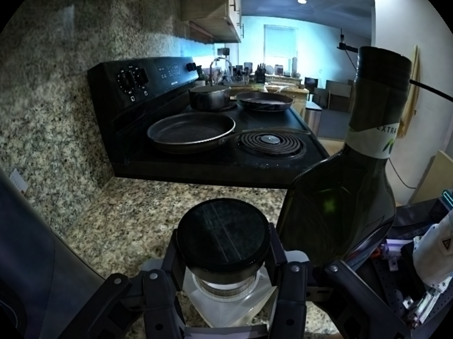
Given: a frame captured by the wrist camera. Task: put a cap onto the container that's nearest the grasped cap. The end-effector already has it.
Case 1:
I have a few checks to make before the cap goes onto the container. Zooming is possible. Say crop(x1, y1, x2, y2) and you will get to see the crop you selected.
crop(190, 199, 330, 339)
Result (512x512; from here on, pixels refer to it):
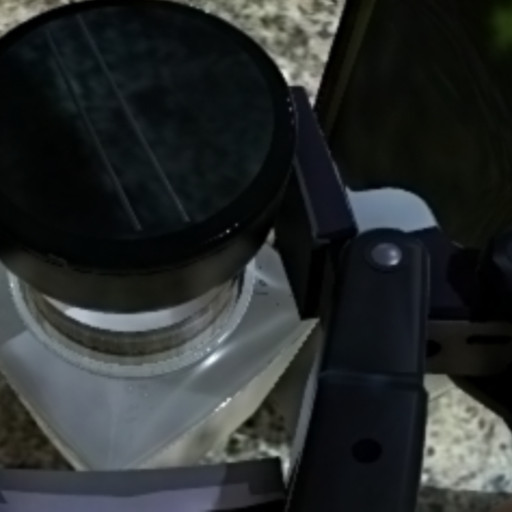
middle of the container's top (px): [130, 229]
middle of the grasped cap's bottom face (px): [125, 174]
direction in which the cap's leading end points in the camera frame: [0.01, 0.84, 0.54]
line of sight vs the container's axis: 27°
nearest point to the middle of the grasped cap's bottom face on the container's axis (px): [127, 169]
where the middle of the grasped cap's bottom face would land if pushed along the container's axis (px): [129, 233]

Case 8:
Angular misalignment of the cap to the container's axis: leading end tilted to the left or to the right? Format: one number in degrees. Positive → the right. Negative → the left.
0

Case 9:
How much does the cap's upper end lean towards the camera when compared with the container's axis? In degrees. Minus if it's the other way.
-1

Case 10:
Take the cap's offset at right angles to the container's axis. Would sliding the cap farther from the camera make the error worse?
No

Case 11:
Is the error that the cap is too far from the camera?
No
